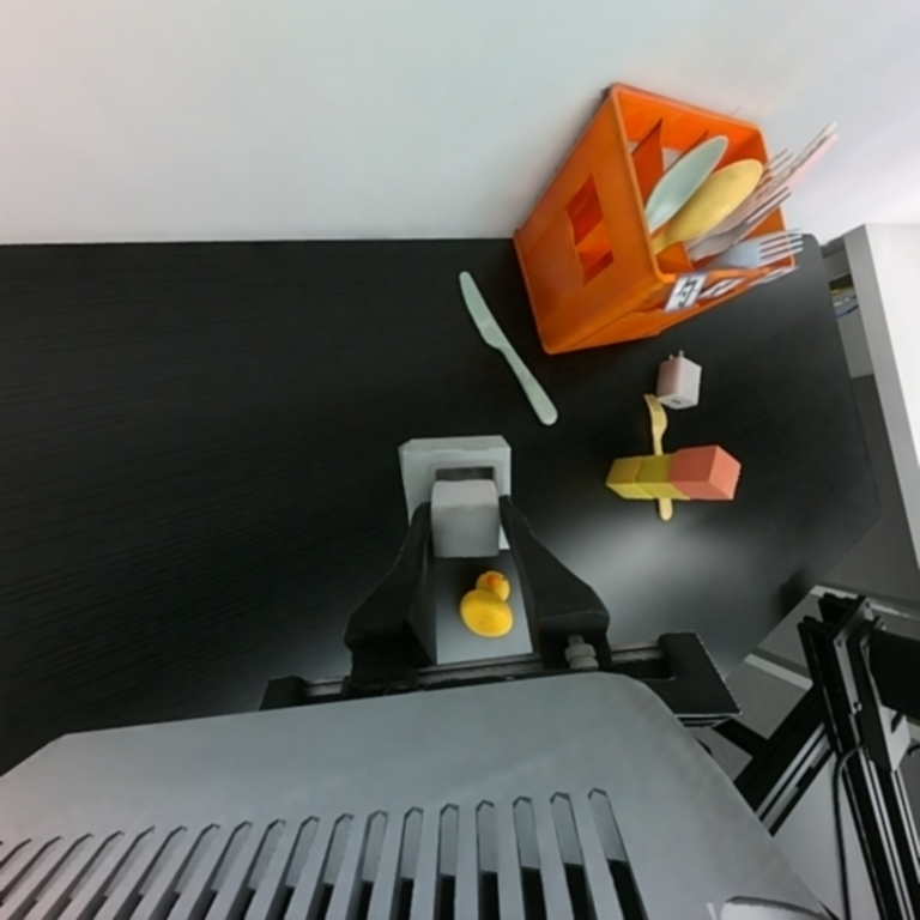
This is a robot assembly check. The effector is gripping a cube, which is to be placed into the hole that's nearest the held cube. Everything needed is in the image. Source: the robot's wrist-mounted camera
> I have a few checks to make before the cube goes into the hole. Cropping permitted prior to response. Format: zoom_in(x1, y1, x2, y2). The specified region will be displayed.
zoom_in(410, 450, 530, 570)
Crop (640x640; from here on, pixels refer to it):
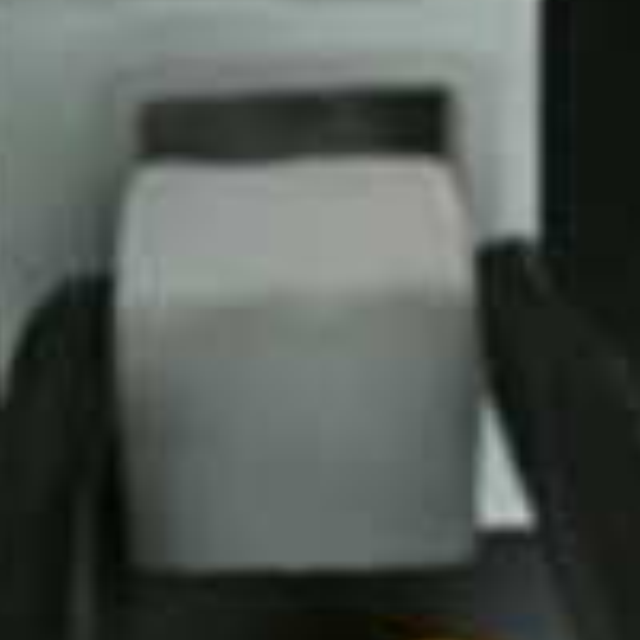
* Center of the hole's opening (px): (299, 244)
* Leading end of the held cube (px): (288, 290)
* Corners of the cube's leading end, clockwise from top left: (126, 157), (447, 148), (442, 416), (143, 423)
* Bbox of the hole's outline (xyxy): [121, 81, 466, 398]
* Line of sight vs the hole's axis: 23°
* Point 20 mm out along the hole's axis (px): (304, 325)
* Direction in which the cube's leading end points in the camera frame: [-0.01, -0.35, 0.94]
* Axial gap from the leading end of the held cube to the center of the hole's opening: 4.9 mm
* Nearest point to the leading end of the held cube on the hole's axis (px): (300, 262)
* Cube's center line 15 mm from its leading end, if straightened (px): (292, 355)
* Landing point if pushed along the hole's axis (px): (287, 271)
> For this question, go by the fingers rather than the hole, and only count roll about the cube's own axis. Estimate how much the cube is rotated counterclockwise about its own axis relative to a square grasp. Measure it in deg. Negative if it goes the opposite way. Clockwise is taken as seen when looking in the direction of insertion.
-7
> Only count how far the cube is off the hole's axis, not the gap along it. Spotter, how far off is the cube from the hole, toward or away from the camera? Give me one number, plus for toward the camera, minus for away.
-3.2 mm
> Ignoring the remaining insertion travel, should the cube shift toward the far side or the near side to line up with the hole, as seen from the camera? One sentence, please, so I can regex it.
It should shift toward the near side.
